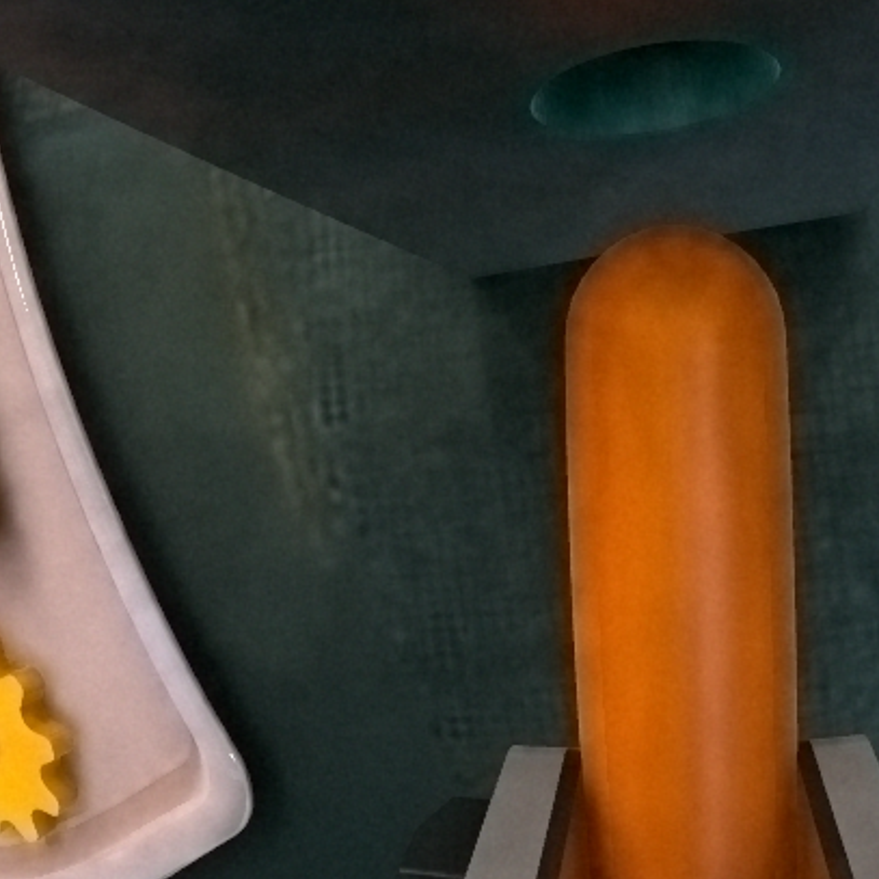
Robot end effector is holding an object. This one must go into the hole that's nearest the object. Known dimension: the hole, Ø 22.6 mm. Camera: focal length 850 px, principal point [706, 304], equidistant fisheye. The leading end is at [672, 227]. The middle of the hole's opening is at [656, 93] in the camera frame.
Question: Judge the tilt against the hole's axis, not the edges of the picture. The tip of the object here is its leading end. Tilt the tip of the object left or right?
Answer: Left

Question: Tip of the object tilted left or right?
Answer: Right

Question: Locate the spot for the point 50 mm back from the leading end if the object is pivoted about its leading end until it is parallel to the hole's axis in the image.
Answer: [766, 767]

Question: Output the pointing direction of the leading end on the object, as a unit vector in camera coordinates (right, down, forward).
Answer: [-0.03, -0.99, 0.15]

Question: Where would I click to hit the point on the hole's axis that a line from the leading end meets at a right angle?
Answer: [677, 222]

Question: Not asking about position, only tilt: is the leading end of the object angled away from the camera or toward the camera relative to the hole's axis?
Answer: Away

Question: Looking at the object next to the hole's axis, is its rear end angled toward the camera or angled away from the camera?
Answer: Toward

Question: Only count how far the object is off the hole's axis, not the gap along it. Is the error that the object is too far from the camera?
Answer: Yes

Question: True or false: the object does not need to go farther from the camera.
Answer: True

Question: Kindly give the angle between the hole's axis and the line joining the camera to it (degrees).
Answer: 70.5°

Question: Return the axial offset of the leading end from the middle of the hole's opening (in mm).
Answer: 11.9 mm
